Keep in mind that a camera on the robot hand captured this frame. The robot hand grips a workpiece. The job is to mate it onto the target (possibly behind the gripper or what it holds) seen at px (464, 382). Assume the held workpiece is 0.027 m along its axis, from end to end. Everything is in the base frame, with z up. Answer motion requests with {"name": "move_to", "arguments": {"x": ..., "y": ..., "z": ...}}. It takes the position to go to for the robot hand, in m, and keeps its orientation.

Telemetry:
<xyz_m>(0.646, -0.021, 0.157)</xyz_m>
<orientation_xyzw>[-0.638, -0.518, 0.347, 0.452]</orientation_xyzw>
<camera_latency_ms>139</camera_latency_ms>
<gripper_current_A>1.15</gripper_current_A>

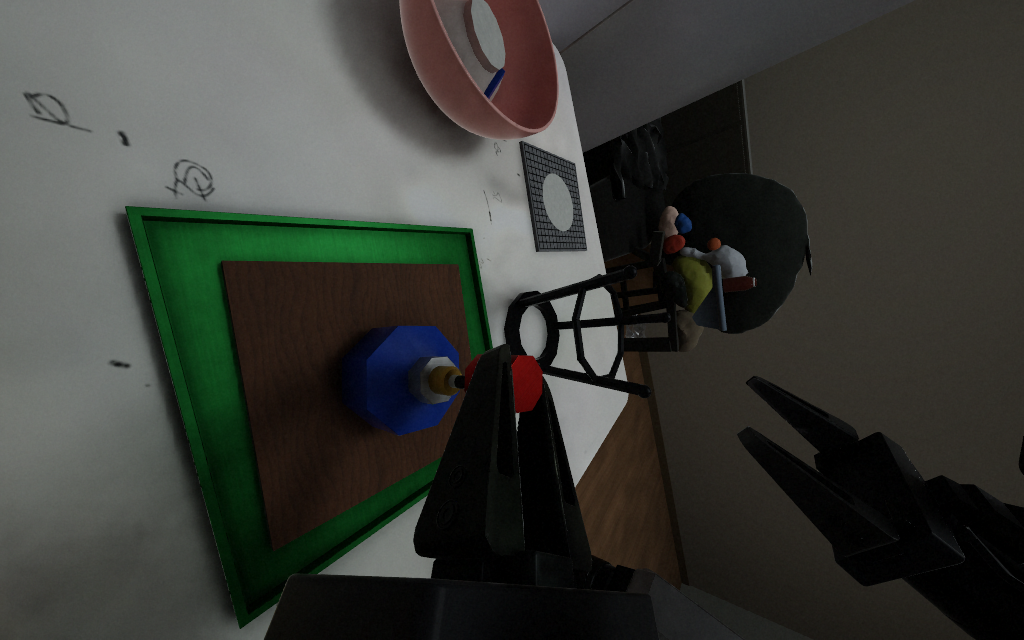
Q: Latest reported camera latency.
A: 139 ms
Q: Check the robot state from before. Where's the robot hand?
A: (0.646, -0.021, 0.157)
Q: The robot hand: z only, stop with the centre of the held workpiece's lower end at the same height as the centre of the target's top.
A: {"name": "move_to", "arguments": {"x": 0.646, "y": -0.021, "z": 0.141}}
